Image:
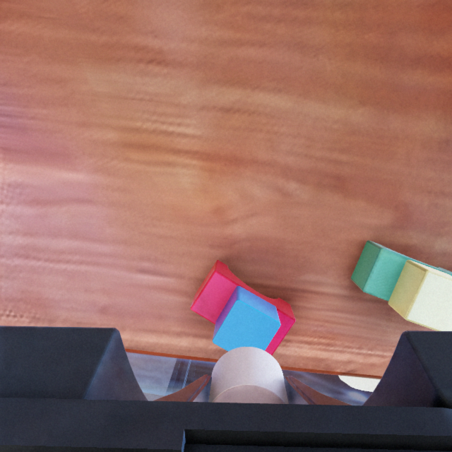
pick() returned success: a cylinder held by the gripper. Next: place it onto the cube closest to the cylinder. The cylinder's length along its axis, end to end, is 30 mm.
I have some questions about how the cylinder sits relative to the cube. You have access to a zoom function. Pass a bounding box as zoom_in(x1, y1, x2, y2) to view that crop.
zoom_in(120, 242, 330, 452)
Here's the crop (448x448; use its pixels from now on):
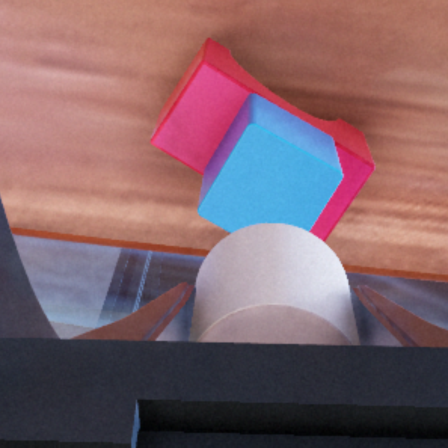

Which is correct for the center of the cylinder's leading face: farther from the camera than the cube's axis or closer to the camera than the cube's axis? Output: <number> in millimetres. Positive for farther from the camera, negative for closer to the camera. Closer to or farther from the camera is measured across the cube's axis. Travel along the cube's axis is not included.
-9.1

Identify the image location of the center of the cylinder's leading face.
(271, 295)

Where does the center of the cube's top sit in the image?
(269, 194)

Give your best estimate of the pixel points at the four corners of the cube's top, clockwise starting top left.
(250, 120), (345, 174), (288, 266), (194, 213)

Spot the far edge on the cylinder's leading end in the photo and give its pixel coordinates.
(274, 367)

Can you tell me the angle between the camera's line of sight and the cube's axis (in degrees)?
22°

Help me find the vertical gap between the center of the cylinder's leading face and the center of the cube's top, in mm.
69.7 mm

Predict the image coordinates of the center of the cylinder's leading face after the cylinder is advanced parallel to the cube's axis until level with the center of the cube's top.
(267, 161)
